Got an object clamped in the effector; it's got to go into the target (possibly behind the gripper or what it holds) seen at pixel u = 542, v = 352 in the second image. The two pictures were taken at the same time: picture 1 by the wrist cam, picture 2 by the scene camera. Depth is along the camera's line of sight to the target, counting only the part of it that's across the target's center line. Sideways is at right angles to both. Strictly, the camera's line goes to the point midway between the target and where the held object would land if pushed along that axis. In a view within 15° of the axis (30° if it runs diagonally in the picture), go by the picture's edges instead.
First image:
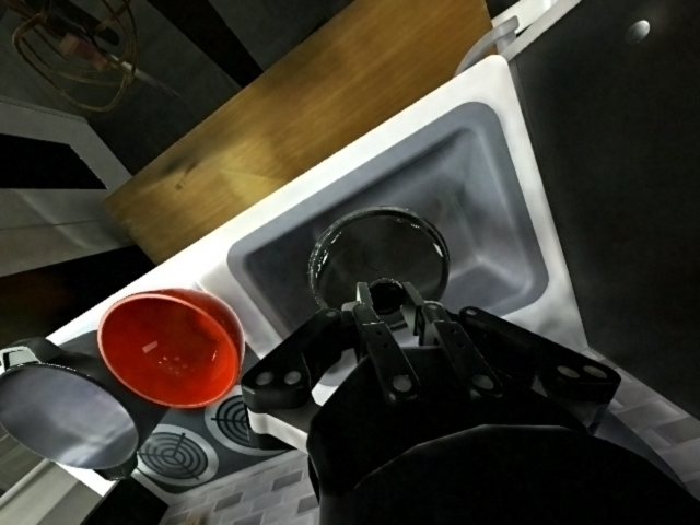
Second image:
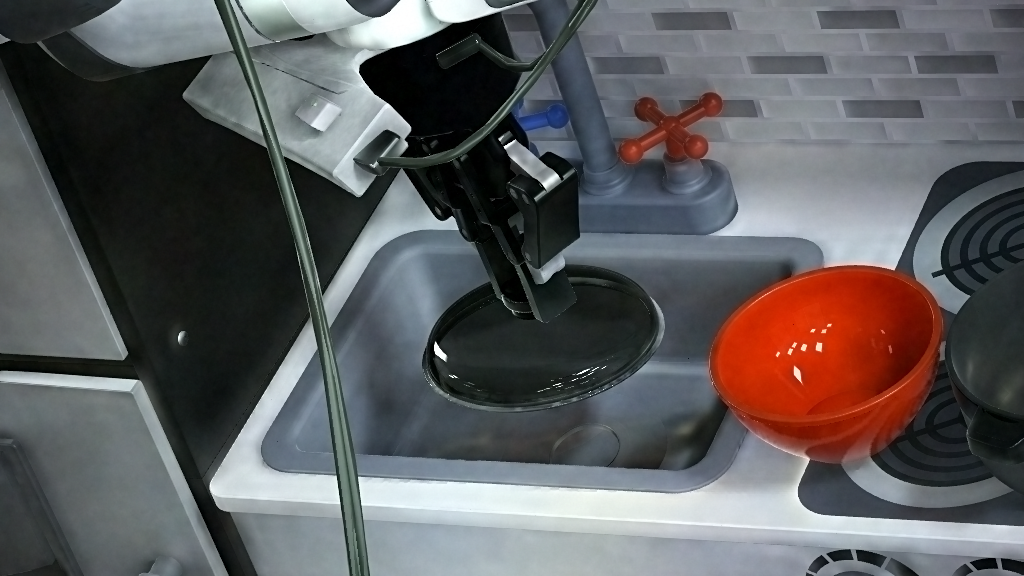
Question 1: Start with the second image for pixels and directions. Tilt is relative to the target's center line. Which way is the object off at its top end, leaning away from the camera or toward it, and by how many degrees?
Away from the camera, 6°

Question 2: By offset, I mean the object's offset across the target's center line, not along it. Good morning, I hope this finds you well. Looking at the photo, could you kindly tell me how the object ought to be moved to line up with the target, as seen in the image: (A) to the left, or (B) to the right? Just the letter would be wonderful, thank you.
A

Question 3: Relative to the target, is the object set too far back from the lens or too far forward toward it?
Too far forward toward the lens, 11 mm.

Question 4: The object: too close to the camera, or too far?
Too close

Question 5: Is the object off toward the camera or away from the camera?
toward the camera

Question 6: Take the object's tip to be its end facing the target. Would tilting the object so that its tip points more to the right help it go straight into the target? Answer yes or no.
yes

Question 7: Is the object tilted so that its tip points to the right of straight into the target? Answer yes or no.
no
